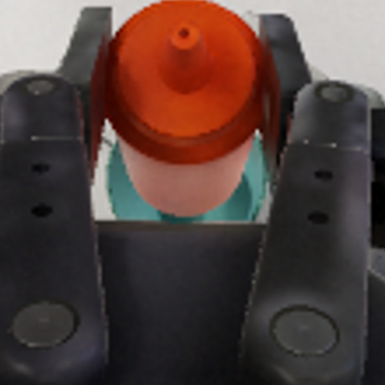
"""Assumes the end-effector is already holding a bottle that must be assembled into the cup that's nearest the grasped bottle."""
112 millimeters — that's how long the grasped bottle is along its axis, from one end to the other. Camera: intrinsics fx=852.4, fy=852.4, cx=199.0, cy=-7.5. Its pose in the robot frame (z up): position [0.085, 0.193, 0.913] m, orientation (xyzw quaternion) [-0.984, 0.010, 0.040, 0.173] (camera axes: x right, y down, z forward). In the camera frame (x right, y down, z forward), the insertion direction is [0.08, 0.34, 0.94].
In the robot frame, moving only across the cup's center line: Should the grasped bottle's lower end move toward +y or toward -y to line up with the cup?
-y
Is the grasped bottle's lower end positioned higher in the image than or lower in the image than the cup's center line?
higher
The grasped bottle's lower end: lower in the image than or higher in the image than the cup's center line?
higher
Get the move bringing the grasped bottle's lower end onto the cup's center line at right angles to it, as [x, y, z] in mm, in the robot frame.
[-0.2, -4.8, 0.0]
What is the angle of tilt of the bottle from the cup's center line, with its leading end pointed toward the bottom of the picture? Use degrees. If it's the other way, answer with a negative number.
+2
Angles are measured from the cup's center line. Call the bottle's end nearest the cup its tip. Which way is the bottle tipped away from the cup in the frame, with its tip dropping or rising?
dropping
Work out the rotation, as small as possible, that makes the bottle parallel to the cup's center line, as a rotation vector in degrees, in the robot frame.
[2, -6, 0]
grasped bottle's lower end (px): (185, 156)
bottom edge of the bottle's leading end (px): (185, 216)
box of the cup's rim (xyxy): [109, 98, 263, 255]
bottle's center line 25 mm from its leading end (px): (185, 138)
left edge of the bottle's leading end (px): (126, 155)
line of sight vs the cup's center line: 10 deg
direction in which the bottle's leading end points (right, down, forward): [-0.01, 0.37, 0.93]
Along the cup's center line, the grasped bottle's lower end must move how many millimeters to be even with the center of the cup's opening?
Unclear from nearly end-on: about 0 to 20 mm. A side view would help.
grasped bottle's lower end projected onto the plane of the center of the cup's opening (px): (186, 158)
